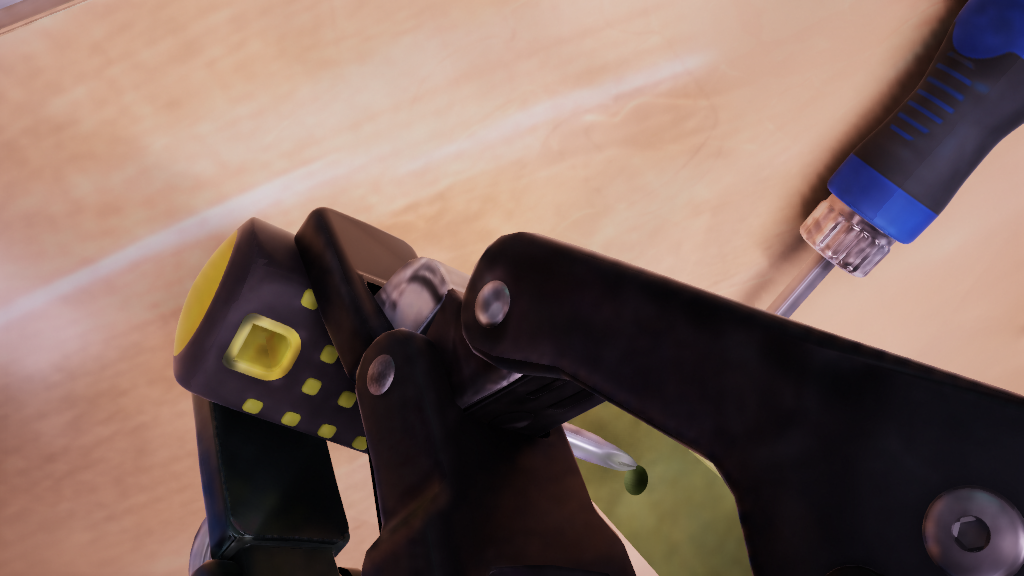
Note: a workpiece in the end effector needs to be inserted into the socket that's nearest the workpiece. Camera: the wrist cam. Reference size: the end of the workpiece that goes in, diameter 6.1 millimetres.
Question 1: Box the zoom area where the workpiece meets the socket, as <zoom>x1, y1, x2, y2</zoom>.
<zoom>560, 390, 690, 520</zoom>
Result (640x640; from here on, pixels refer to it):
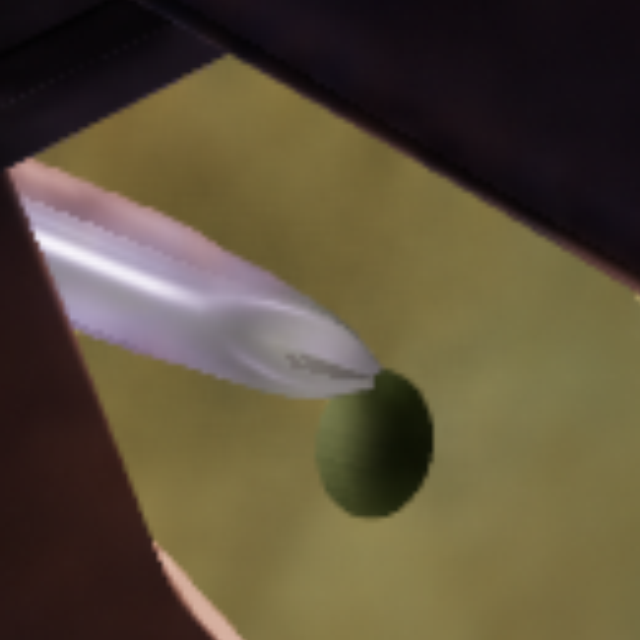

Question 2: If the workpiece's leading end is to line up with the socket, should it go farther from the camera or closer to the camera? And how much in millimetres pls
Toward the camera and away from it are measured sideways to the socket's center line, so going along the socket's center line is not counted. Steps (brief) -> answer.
Leading end at (369, 373), socket at (373, 443)
Gap along the axis ≈ 1.7 mm
Pushed straight in, it lands at (391, 379)
Its miss has a component of 4.6 px closer to the camera
Scale that way ≈ 17.08 px/mm
Offset = 4.6 / 17.08 = 0.3 mm
Final answer: 0.3 mm farther

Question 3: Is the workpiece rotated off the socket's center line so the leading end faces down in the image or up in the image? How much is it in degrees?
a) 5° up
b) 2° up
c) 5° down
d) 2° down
c

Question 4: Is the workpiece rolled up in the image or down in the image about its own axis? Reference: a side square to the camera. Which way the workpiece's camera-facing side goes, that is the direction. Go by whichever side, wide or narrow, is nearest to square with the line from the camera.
Down

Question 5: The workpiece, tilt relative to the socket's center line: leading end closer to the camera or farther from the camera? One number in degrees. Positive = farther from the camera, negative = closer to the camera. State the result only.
-9

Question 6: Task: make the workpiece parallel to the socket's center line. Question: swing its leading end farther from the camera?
Yes

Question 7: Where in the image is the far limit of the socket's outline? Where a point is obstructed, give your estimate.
(317, 428)

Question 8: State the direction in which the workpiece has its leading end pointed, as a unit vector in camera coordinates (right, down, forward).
[0.79, 0.40, 0.45]

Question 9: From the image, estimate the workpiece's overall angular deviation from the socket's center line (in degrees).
10
